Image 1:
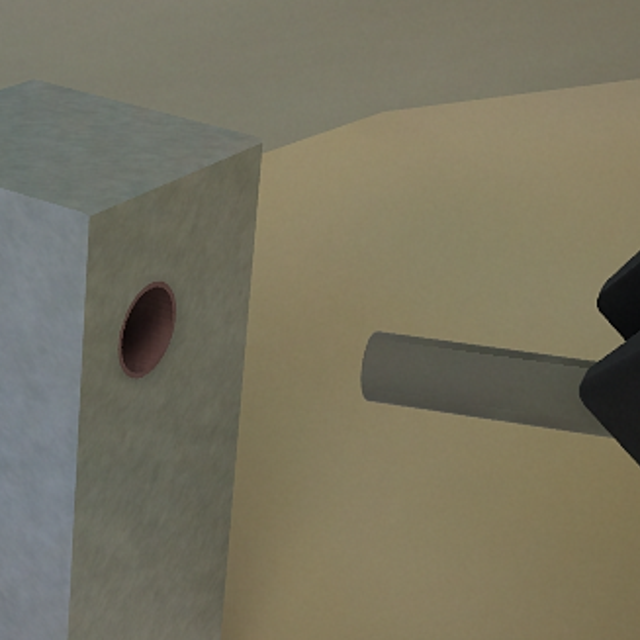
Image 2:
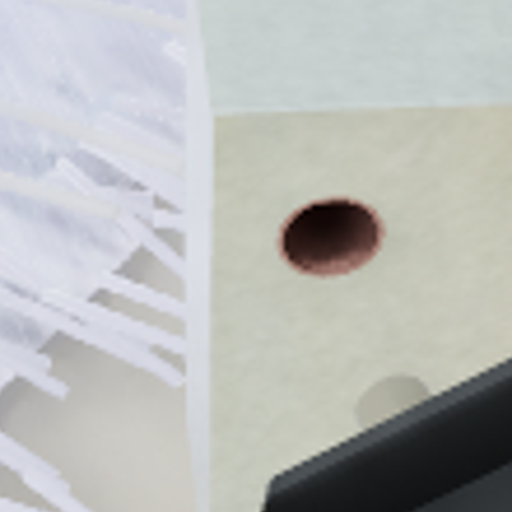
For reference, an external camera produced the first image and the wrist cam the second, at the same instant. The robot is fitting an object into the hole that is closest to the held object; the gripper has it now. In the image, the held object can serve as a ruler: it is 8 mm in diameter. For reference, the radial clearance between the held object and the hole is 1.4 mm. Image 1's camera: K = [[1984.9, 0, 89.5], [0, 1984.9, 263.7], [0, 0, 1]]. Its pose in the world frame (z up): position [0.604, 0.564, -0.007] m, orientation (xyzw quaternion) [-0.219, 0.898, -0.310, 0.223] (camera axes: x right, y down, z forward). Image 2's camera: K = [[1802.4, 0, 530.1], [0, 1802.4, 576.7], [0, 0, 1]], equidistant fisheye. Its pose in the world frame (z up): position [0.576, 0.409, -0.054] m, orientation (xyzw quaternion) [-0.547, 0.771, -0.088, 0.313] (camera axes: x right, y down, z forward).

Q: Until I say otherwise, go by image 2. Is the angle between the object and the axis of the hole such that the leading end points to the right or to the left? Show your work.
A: Leading end at (390, 403)
10 mm back along its center line: (428, 469)
If it were straight, that would be at (406, 478)
The difference has a component of 23.3 px to the right
At about 10.36 px/mm, that's 23.3 / 10.36 = 2.2 mm
Its back end leans asin(2.2 / 10) = 13° that way, so its leading end points to the left
Final answer: Left
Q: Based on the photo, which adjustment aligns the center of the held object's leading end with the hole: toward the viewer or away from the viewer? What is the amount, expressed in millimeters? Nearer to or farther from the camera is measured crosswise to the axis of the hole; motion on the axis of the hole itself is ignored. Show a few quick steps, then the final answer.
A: Image 2: leading end at (390, 403), hole at (330, 237)
Image 1: leading end at (369, 365), hole at (147, 330)
Let g be the gap along the axis, d the offset away from image 2's camera, and s the offset to the right in image 2
s ≈ 2.6 mm
In image 2 it looks 17.4 mm out along the axis: 0.68 g + 0.73 d - 0.01 s = 17.4
In image 1 it looks -4.1 mm across the axis (down is positive): 0.77 d - 0.63 s = -4.1
Solving: g = 29.1 mm, d = -3.2 mm
Final answer: Away, 3.2 mm
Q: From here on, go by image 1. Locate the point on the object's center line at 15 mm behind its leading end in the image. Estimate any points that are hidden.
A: (501, 384)
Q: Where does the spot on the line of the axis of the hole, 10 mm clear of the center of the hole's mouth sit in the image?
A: (217, 353)
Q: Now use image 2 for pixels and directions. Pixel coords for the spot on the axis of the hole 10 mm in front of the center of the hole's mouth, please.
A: (342, 299)
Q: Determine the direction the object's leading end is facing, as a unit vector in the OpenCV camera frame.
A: [-0.42, -0.71, 0.57]
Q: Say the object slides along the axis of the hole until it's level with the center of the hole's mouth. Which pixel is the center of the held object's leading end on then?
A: (350, 212)
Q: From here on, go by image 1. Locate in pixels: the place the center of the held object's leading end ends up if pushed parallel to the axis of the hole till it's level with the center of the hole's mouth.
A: (158, 297)
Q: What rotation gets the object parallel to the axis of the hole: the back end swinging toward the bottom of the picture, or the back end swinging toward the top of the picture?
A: Down
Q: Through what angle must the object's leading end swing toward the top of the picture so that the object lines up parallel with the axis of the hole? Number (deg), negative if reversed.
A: 9
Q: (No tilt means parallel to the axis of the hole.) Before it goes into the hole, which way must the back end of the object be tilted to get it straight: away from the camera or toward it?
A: The back end must be tilted 9° toward the camera.
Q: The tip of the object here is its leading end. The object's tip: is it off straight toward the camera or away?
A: Toward, by 9°.
